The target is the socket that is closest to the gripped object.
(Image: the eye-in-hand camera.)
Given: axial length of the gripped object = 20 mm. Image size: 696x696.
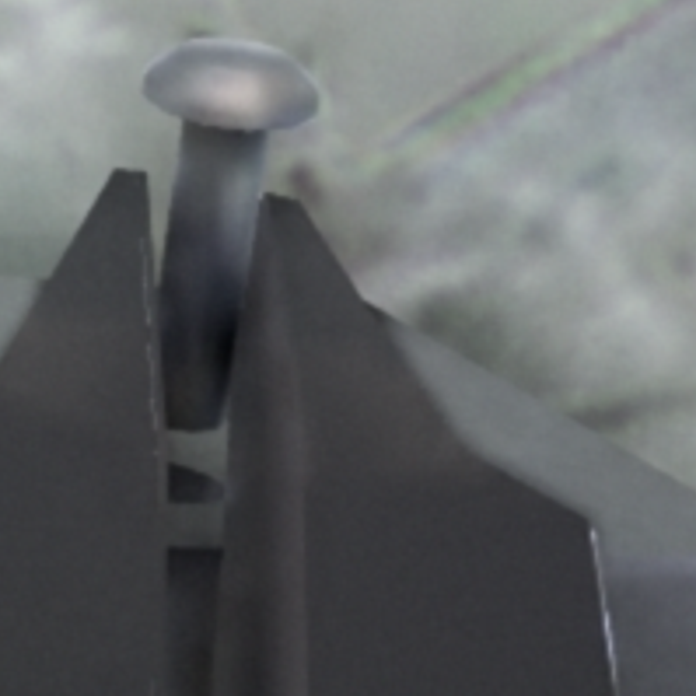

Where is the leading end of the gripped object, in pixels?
(183, 415)
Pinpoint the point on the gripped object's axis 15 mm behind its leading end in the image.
(223, 149)
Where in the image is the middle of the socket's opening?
(160, 479)
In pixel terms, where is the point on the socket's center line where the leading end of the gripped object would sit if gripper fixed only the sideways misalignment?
(169, 440)
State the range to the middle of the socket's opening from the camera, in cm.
16.1 cm
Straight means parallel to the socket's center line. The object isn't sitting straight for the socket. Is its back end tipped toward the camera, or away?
Toward
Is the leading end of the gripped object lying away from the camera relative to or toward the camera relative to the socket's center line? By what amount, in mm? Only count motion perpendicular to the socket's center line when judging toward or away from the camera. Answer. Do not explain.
away, 5.2 mm
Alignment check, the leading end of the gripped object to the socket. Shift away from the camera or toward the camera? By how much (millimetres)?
toward, 5.2 mm
